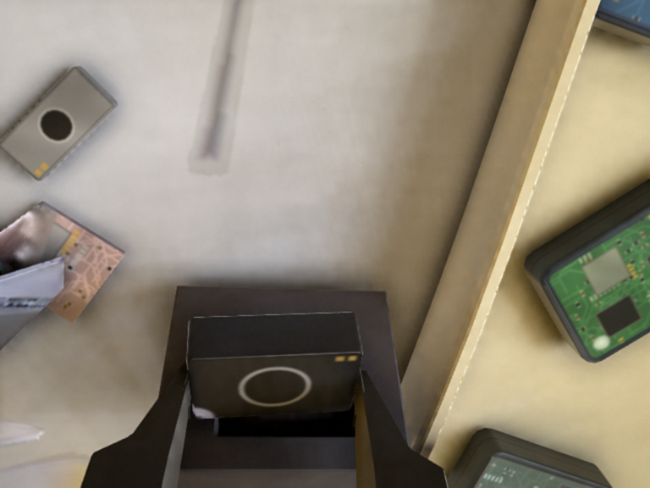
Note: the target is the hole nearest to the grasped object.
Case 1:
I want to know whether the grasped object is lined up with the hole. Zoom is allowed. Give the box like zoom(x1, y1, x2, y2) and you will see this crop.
zoom(140, 158, 470, 488)
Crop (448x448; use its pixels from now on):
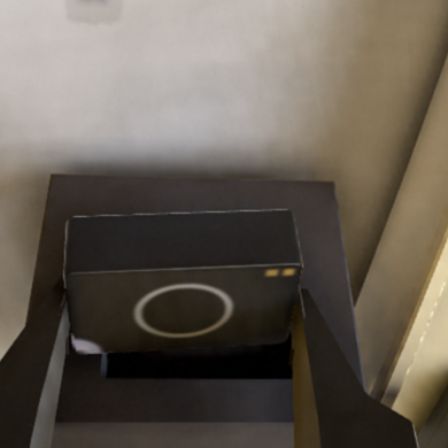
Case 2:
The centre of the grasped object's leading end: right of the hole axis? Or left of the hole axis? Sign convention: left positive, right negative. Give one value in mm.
4.9
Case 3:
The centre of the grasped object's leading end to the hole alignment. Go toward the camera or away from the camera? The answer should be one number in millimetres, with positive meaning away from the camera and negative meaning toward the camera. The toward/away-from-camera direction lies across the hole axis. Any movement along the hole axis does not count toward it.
-0.3
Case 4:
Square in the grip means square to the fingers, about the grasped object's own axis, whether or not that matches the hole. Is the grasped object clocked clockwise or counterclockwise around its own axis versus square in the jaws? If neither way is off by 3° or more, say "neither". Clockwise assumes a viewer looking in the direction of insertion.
Counterclockwise
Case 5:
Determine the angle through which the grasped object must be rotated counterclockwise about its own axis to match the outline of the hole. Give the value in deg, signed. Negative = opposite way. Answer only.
-3.8
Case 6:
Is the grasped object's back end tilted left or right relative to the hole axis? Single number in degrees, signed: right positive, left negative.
-0.3
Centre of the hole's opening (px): [206, 349]
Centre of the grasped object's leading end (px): [180, 321]
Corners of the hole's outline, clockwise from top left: [105, 319], [304, 321], [310, 379], [99, 378]
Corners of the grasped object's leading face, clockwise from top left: [75, 299], [278, 290], [287, 344], [73, 356]
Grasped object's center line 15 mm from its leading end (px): [182, 272]
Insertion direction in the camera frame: [-0.09, 0.72, 0.69]
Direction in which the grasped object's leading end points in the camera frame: [-0.08, 0.70, 0.71]
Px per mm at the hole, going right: 5.6
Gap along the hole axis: 7.7 mm
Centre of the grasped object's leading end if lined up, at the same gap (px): [208, 325]
